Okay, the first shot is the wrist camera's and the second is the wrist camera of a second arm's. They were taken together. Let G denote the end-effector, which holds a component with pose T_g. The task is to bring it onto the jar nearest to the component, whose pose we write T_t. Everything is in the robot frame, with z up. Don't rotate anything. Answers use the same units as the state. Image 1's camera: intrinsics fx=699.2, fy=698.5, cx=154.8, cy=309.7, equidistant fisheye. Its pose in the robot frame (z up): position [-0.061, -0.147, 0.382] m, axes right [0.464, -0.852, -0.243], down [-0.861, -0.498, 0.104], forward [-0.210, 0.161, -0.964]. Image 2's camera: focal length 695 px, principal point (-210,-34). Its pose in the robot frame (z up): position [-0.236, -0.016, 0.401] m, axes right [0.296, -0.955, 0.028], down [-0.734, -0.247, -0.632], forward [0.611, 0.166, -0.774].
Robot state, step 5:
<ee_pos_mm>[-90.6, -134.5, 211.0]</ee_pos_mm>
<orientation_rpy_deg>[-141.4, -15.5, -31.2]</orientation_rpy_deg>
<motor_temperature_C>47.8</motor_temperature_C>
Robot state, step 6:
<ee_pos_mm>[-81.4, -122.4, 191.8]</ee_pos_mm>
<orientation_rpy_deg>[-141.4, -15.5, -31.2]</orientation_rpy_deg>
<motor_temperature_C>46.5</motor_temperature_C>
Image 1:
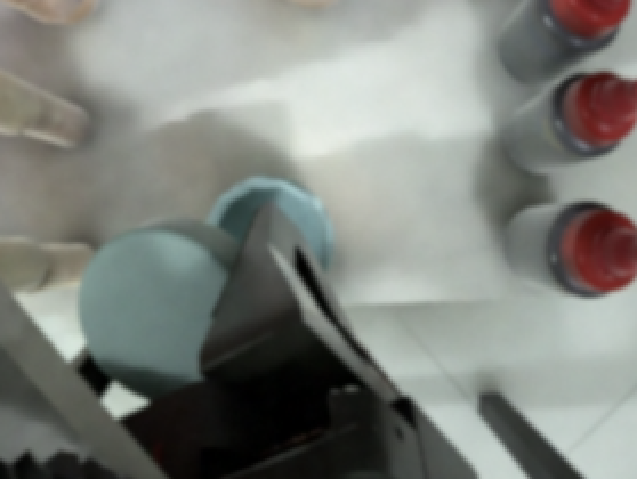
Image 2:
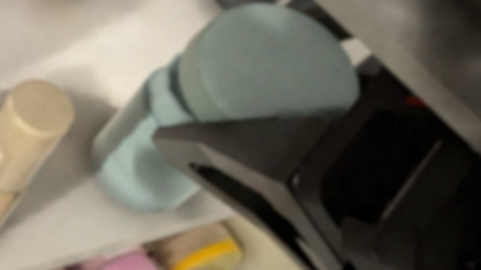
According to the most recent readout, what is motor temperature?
46.5 C
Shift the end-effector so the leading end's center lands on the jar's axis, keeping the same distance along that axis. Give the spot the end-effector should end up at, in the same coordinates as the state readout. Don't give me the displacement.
[-61.3, -130.0, 191.8]
